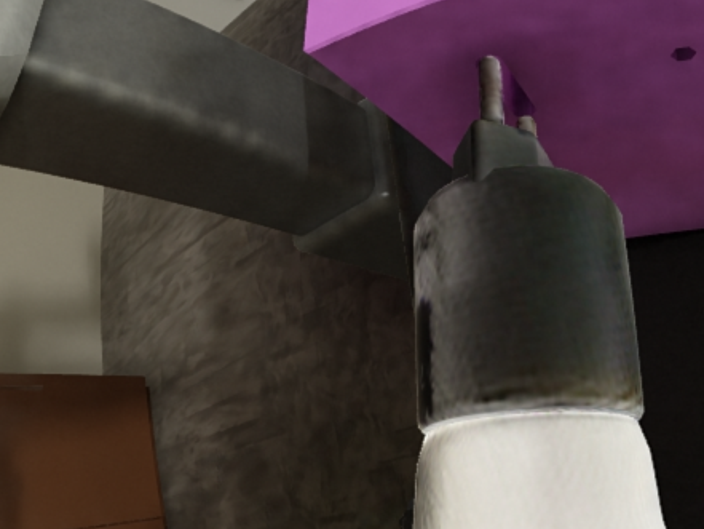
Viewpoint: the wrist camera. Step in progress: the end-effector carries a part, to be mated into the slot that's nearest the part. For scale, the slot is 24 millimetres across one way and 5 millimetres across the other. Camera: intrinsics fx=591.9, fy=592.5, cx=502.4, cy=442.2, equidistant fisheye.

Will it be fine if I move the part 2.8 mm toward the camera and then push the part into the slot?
Not yet. That move goes the wrong way. Tilt the part's tail end 8° away from the camera, pivoting on its leading end. Move the part 2.8 mm away from the camera. Then slide it straight in.
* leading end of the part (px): (508,92)
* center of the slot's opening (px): (507,88)
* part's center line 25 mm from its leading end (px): (517,203)
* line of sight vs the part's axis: 49°
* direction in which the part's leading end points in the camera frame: [-0.06, -0.99, 0.13]
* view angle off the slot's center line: 56°
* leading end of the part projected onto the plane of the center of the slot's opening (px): (506,80)
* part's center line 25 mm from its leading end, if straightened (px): (518,212)
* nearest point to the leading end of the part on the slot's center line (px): (508,100)
